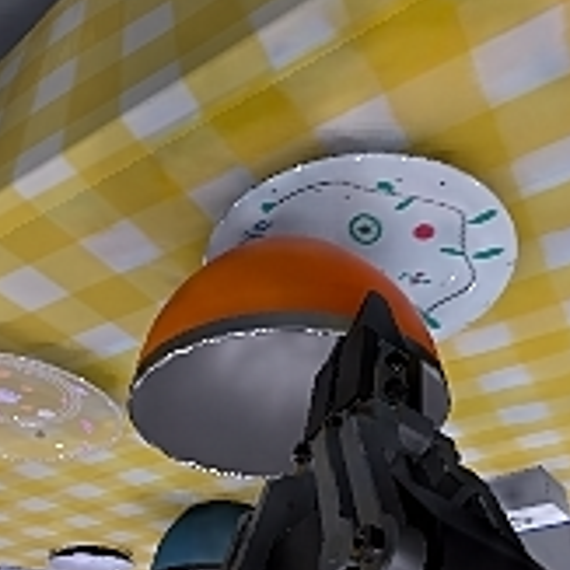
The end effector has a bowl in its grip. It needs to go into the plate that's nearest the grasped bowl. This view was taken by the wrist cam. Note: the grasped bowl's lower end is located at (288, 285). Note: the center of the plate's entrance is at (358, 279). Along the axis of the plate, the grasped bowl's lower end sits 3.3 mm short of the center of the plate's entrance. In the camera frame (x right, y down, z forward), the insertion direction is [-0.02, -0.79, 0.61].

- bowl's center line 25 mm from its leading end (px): (288, 329)
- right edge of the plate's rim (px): (496, 272)
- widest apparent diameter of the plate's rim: 278 px
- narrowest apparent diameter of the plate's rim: 180 px
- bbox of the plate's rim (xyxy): [221, 172, 498, 354]
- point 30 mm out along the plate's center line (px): (363, 333)
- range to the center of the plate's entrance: 27.3 cm
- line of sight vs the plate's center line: 50°
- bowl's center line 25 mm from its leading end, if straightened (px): (288, 329)
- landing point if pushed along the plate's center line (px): (288, 279)

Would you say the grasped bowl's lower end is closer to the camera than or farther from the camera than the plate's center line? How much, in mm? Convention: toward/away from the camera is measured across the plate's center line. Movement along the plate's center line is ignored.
Can't tell exactly from this view: somewhere between 5 mm closer and 6 mm farther. I'd look again from closer, or from another side.
